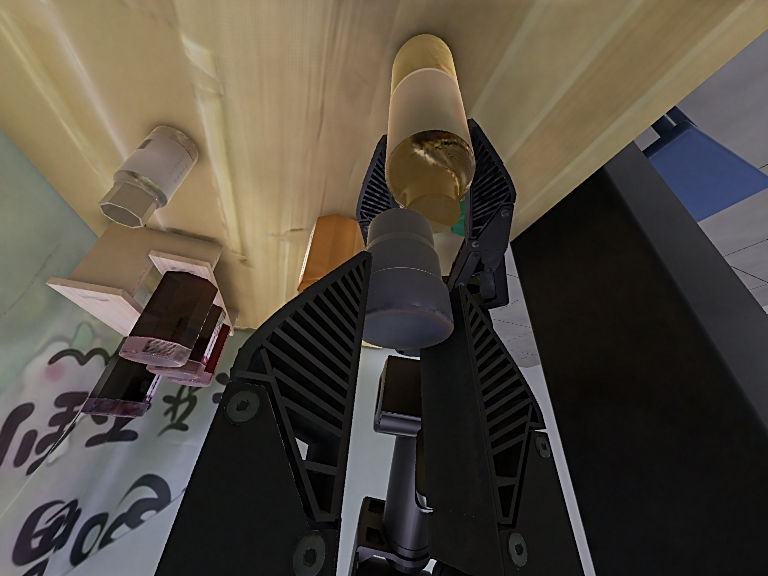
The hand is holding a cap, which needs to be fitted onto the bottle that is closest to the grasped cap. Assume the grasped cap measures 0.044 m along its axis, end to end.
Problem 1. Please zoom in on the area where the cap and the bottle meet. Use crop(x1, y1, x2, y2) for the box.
crop(270, 120, 510, 360)
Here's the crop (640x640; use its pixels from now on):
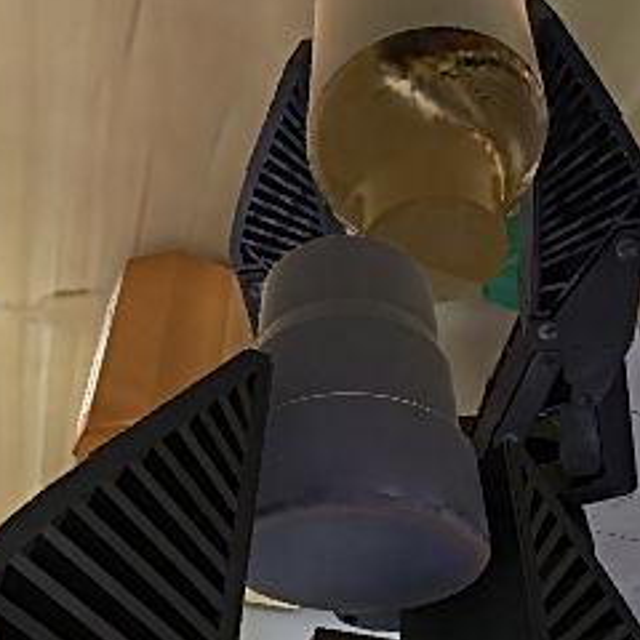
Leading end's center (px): (346, 302)
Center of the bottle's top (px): (431, 254)
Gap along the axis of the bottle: 14.6 mm
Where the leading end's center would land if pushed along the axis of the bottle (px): (348, 236)
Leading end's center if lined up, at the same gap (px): (435, 320)
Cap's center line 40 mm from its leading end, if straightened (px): (341, 541)

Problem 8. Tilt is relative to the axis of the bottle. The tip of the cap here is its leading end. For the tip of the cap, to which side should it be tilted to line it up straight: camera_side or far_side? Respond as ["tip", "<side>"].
["tip", "camera_side"]

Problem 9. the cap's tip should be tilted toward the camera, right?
yes

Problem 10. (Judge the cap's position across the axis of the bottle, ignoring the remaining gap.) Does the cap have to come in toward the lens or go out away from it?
out
